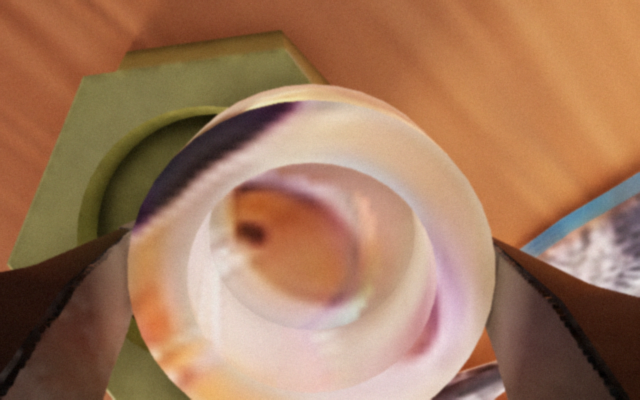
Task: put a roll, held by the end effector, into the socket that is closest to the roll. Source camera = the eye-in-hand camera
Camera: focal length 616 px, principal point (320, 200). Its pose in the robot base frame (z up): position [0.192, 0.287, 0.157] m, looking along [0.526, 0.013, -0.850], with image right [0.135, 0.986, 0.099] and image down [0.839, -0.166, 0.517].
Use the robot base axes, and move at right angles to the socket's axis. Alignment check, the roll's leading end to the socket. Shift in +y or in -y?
-y

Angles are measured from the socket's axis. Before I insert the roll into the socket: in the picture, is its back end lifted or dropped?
Dropped

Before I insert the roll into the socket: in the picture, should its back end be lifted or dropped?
Lifted

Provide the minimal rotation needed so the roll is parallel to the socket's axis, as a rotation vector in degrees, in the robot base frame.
[-2, -16, -1]

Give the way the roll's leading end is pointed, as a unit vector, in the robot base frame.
[0.26, 0.05, -0.96]

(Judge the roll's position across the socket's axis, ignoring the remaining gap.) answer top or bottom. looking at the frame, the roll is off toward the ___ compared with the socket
top

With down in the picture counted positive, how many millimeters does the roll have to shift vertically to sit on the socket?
1 mm

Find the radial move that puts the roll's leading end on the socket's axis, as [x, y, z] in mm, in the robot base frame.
[-2.1, -20.2, -1.3]

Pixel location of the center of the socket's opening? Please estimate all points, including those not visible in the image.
(207, 236)

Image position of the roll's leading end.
(312, 236)

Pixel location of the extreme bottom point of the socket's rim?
(207, 366)

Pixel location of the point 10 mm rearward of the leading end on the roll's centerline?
(312, 259)

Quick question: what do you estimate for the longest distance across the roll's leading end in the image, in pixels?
301

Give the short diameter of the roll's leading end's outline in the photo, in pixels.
283

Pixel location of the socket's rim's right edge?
(337, 235)

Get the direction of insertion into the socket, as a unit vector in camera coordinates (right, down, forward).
[-0.01, 0.00, 1.00]

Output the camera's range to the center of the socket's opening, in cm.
12.2 cm

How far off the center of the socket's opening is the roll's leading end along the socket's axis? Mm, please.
Unclear when looking along the axis: about 16 to 29 mm. A side view would help.

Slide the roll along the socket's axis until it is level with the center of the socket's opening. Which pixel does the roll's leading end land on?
(312, 231)
